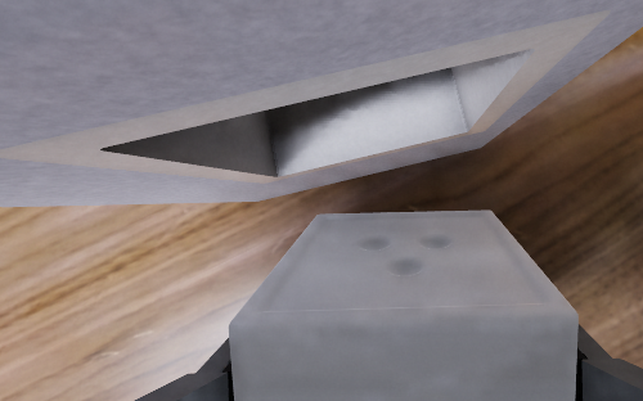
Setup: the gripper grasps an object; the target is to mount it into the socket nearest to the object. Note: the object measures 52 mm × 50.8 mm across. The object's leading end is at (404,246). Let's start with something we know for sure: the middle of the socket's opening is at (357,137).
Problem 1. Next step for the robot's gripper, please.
Swing the object's rear end 11° right and 17° towards the camera, pivoting on its leading end. Shift the object 0.47 cm left and 0.84 cm towards the camera. Then slide it straight in.

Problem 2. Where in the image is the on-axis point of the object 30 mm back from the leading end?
(407,371)

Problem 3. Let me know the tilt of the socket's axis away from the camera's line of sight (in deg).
78°

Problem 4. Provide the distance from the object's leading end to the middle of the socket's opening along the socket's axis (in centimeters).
2.47 cm

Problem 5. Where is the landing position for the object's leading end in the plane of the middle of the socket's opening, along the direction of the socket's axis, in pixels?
(380,139)

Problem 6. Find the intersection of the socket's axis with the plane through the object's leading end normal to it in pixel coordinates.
(383,257)

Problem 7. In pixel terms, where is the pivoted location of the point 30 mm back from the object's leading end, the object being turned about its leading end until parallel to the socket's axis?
(438,392)

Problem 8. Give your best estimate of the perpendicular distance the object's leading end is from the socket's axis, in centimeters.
0.96 cm

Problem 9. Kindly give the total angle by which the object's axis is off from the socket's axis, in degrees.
20°
